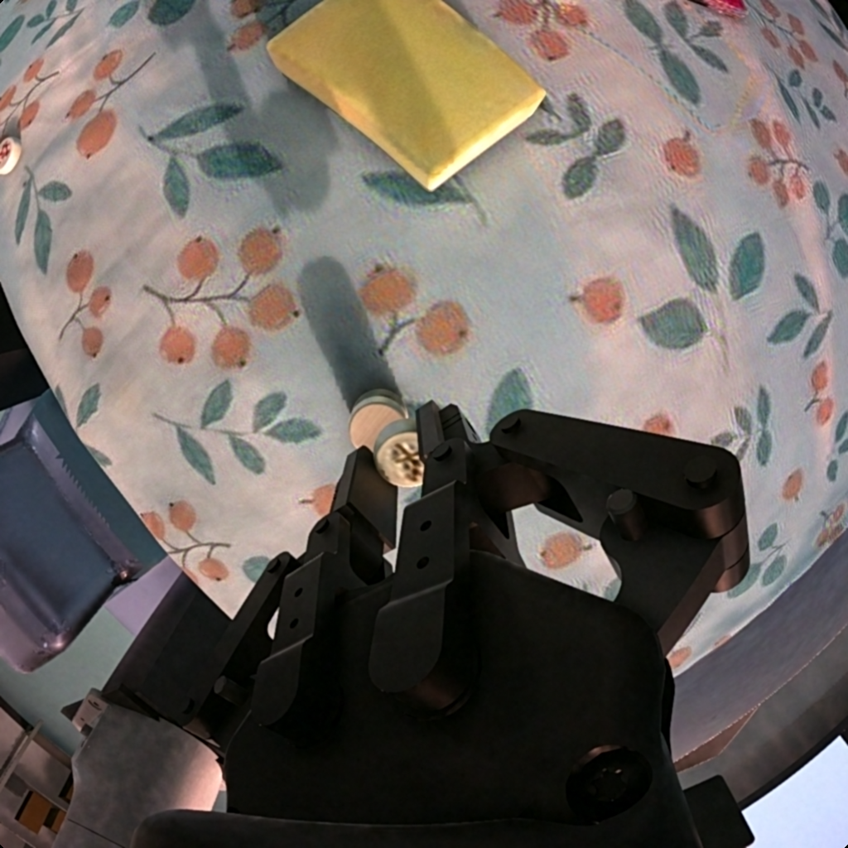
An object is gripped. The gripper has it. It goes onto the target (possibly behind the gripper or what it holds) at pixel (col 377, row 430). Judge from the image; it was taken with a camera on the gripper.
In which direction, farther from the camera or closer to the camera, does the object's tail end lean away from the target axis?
Farther
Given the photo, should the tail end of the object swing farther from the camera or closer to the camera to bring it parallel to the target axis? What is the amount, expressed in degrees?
Closer, 10.2 deg
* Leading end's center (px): [407, 445]
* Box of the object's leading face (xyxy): [374, 416, 439, 472]
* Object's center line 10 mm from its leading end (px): [408, 460]
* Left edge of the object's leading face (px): [374, 443]
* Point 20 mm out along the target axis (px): [373, 446]
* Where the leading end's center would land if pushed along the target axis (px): [407, 432]
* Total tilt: 10.8 deg
